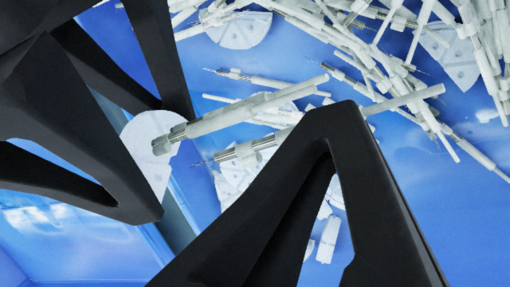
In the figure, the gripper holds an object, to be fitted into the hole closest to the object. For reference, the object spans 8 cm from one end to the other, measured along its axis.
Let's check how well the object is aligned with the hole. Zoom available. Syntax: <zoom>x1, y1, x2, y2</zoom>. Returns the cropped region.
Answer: <zoom>110, 100, 280, 270</zoom>
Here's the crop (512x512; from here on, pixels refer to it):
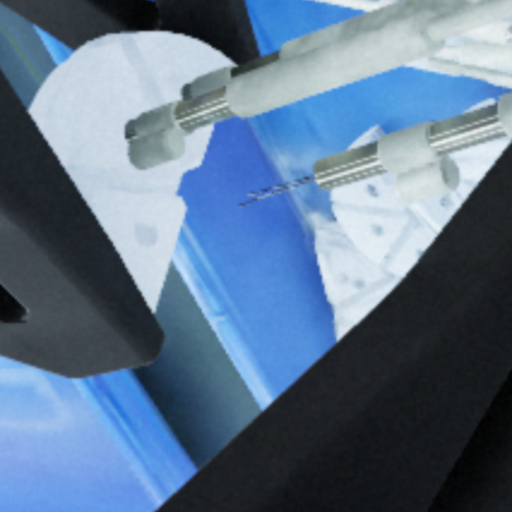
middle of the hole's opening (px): (144, 232)
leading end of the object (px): (242, 200)
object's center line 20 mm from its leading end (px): (397, 152)
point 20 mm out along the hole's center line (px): (277, 193)
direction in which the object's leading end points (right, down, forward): [-0.84, 0.26, 0.47]
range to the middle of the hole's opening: 17.4 cm
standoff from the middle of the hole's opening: 16.3 mm
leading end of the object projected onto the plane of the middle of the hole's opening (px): (133, 232)
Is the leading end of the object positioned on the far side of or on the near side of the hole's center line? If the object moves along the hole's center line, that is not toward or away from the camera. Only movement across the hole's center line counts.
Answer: near side
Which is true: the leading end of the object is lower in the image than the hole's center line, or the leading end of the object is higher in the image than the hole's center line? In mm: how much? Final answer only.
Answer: 0.3 mm higher
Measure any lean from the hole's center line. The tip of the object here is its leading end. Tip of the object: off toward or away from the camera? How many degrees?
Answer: Toward, 4°
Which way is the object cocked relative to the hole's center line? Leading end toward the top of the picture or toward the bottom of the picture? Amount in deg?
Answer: 1° down
